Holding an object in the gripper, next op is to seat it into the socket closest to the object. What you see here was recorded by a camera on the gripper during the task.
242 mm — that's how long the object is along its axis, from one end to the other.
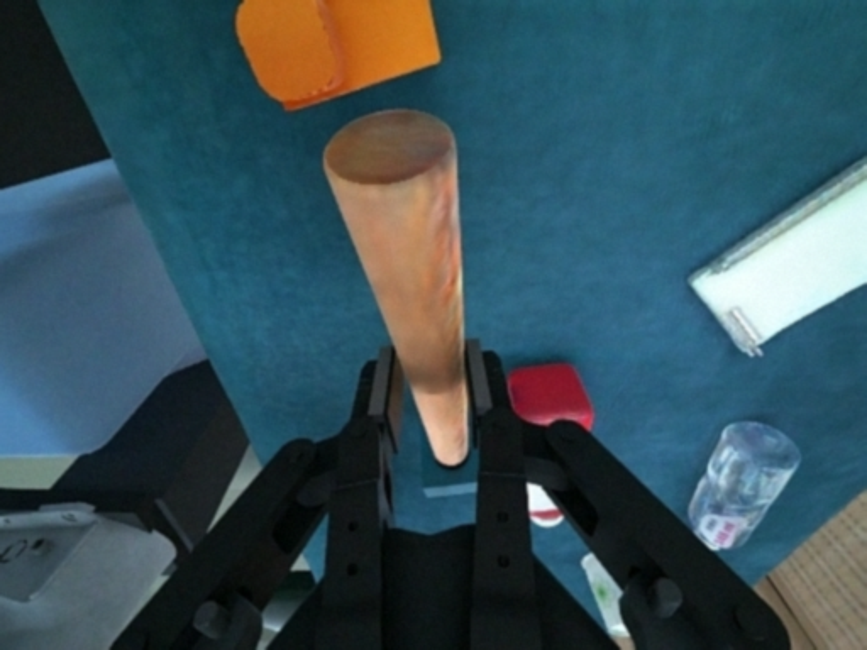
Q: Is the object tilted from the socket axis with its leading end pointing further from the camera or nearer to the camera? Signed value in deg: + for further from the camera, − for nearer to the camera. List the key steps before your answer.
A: If it were straight, the object would be seen about 21° from end-on
It's seen about 14° from end-on
Its tail end leans 21 - 14 = 7° nearer to the camera, so its leading end points further from the camera
Answer: 7

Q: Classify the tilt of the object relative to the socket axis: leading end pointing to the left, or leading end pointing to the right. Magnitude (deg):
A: 0°

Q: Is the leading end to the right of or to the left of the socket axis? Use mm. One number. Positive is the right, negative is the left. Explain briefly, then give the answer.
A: Leading end at (450, 447), socket at (451, 451)
Gap along the axis ≈ 15.7 mm
Pushed straight in, it lands at (452, 454)
Its miss has a component of 0.2 px to the right
Scale that way ≈ 1.28 px/mm
Offset = 0.2 / 1.28 = 0.2 mm
Answer: 0.2

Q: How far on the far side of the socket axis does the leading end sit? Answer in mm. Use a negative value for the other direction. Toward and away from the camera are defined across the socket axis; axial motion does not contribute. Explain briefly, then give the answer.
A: Leading end at (450, 447), socket at (451, 451)
Gap along the axis ≈ 15.7 mm
Pushed straight in, it lands at (452, 454)
Its miss has a component of 4.0 px nearer to the camera
Scale that way ≈ 1.26 px/mm
Offset = 4.0 / 1.26 = 3.2 mm
Answer: -3.2
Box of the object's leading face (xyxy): [433, 430, 467, 465]
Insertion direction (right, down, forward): [0.12, 0.63, 0.77]
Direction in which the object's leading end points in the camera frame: [0.09, 0.52, 0.85]
